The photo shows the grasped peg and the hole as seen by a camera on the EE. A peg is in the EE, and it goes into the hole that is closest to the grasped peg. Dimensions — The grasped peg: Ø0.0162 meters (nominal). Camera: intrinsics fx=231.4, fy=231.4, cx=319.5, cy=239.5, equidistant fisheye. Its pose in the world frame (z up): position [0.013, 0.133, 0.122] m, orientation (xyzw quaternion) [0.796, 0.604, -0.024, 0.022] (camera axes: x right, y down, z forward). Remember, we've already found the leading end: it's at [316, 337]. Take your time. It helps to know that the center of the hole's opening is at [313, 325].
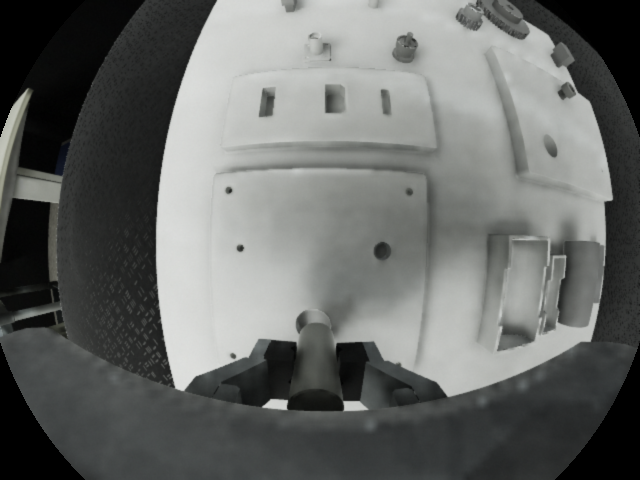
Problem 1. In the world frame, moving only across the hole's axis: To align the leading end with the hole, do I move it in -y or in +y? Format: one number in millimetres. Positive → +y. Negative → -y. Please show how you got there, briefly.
Move right ≈ -2.7 mm, along [0.46, 0.89, 0.00]
Move away from the camera ≈ -3.0 mm, along [0.89, -0.46, 0.00]
y: -2.7 × 0.89 + -3.0 × -0.46 = -1.0 mm
Final answer: -1.0
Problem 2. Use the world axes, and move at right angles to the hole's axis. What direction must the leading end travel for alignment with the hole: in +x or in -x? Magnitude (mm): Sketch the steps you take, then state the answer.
Move right ≈ -2.7 mm, along [0.46, 0.89, 0.00]
Move away from the camera ≈ -3.0 mm, along [0.89, -0.46, 0.00]
x: -2.7 × 0.46 + -3.0 × 0.89 = -3.9 mm
Final answer: 3.9 mm -x
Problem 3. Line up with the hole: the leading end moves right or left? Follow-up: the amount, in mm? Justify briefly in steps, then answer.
Leading end at [316, 337], hole at [313, 325]
Gap along the axis ≈ 6.6 mm
Pushed straight in, it lands at [317, 332]
Its miss has a component of 5.5 px right
Scale that way ≈ 2.03 px/mm
Offset = 5.5 / 2.03 = 2.7 mm
Final answer: 2.7 mm left
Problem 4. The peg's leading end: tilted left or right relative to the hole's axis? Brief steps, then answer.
Leading end at [316, 337]
30 mm back along its center line: [315, 374]
If it were straight, that would be at [309, 371]
The difference has a component of 6.9 px right
At about 2.86 px/mm, that's 6.9 / 2.86 = 2.4 mm
Its back end leans asin(2.4 / 30) = 5° that way, so its leading end points left
Final answer: Left
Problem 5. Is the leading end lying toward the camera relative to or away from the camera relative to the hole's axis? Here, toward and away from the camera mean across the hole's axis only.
Away
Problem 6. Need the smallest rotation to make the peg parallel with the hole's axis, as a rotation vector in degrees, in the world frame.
[4, -3, 0]
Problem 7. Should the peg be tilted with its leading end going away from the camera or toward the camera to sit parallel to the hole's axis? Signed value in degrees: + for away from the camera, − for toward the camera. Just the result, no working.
1
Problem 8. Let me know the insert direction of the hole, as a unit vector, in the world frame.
[0.00, 0.00, -1.00]
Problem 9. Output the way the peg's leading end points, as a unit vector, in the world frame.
[-0.06, -0.06, -1.00]
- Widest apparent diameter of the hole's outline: 35 px
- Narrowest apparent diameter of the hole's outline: 32 px
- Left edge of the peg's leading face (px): [299, 334]
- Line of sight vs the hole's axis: 22°
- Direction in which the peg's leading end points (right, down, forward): [-0.01, -0.04, 1.00]
